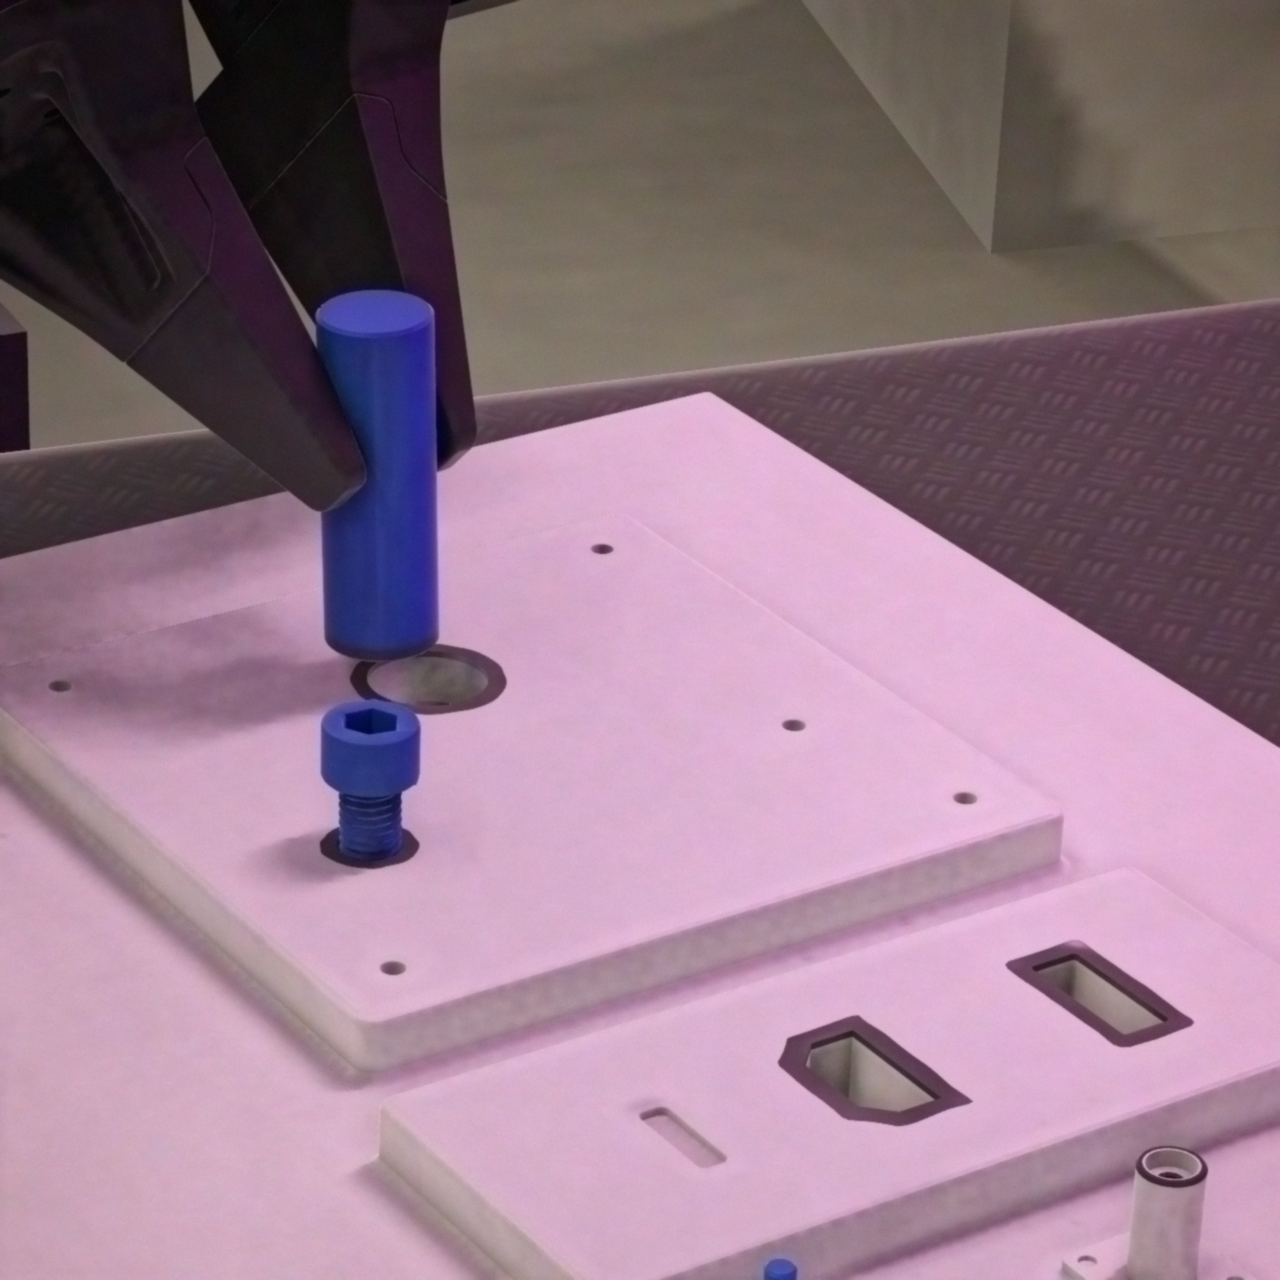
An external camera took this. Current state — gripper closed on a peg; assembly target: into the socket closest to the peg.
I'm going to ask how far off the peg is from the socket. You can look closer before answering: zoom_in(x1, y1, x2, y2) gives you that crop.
zoom_in(40, 300, 590, 850)
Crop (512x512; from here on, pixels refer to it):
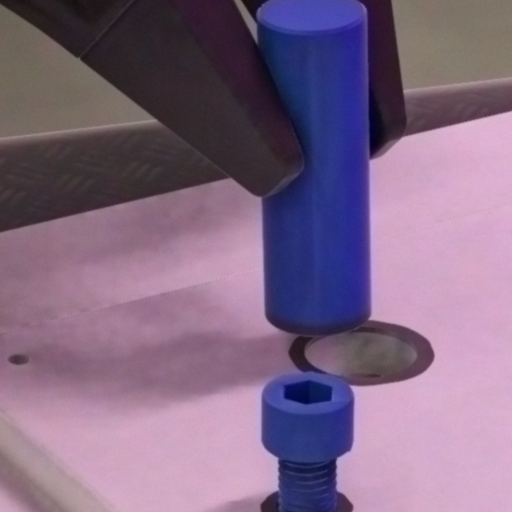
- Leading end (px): x=318, y=314
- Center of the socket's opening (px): x=360, y=352
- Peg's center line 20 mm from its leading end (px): x=316, y=194
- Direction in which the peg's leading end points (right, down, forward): [-0.01, 0.89, 0.45]
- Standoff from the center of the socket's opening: 6 mm
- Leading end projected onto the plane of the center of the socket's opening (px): x=317, y=351
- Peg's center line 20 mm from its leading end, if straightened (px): x=319, y=194
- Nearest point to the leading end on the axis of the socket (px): x=361, y=315
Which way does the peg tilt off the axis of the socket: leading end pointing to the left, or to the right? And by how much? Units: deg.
2 deg right
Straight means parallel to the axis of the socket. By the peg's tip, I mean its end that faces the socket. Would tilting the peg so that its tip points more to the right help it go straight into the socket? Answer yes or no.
no
